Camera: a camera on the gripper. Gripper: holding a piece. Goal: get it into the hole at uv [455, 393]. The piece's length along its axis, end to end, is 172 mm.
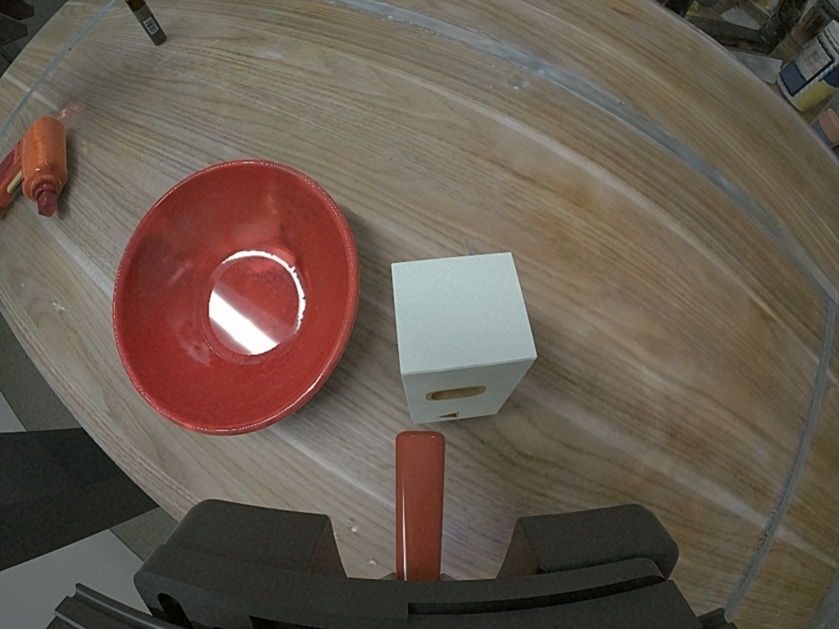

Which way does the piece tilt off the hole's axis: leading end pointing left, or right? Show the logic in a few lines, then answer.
Leading end at [420, 431]
50 mm back along its center line: [418, 553]
If it were straight, that would be at [434, 552]
The difference has a component of 15.1 px left
At about 2.59 px/mm, that's 15.1 / 2.59 = 5.8 mm
Its rear end leans asin(5.8 / 50) = 7° that way, so its leading end points right
So: right
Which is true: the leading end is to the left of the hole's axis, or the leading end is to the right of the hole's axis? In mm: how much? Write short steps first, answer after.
Leading end at [420, 431], hole at [455, 393]
Gap along the axis ≈ 14.8 mm
Pushed straight in, it lands at [417, 397]
Its miss has a component of 38.9 px left
Scale that way ≈ 2.37 px/mm
Offset = 38.9 / 2.37 = 16.4 mm
So: left, 16.4 mm
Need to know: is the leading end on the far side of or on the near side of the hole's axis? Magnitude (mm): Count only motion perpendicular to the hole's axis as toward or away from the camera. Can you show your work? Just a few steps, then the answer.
Leading end at [420, 431], hole at [455, 393]
Gap along the axis ≈ 14.8 mm
Pushed straight in, it lands at [417, 397]
Its miss has a component of 1.5 px to the near side
Scale that way ≈ 0.59 px/mm
Offset = 1.5 / 0.59 = 2.5 mm
So: near side, 2.5 mm
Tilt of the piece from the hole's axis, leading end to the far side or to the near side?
far side
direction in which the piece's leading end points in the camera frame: [0.02, -0.87, 0.49]
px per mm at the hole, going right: 2.4
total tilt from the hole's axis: 7 degrees
